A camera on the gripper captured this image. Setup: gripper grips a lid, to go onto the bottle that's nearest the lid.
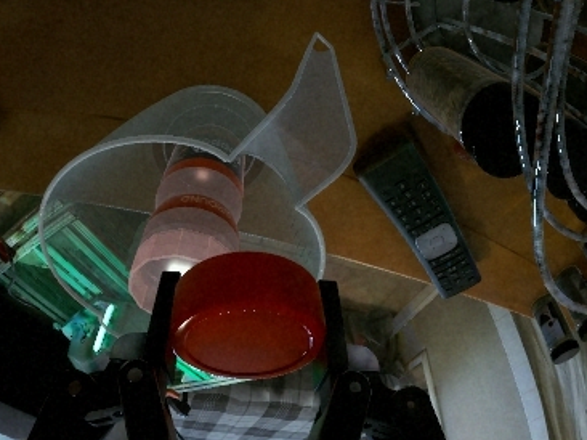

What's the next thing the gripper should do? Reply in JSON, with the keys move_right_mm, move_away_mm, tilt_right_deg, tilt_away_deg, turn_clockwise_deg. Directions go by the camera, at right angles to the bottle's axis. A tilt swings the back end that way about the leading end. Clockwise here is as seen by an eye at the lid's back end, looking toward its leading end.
{"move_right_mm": -26.9, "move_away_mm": 17.7, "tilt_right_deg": -2, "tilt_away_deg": 1, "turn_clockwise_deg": 0}
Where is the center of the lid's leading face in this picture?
(246, 303)
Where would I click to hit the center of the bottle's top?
(180, 294)
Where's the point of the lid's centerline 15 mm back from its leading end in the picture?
(246, 337)
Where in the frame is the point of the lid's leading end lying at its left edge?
(173, 296)
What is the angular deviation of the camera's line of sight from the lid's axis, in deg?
52 degrees
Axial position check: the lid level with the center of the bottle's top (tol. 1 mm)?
No
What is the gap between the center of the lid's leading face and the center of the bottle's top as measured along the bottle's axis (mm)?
14 mm
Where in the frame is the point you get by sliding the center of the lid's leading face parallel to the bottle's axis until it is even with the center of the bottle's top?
(248, 274)
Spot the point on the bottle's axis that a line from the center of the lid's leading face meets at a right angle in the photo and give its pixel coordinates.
(175, 321)
